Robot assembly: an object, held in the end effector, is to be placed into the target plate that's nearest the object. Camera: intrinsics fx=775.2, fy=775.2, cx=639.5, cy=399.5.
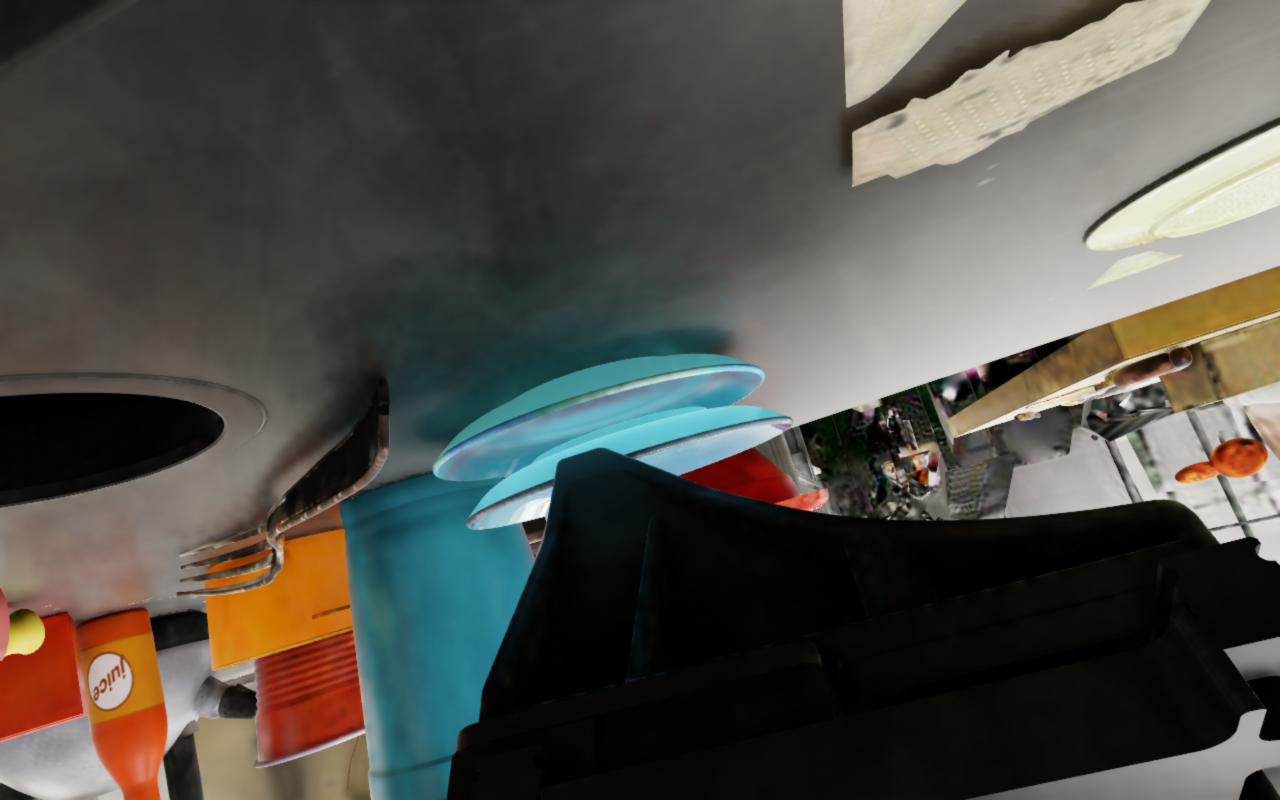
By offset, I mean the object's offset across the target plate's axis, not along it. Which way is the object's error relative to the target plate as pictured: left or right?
Right

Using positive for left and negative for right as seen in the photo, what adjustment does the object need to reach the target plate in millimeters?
+4 mm

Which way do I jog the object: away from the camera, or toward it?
toward
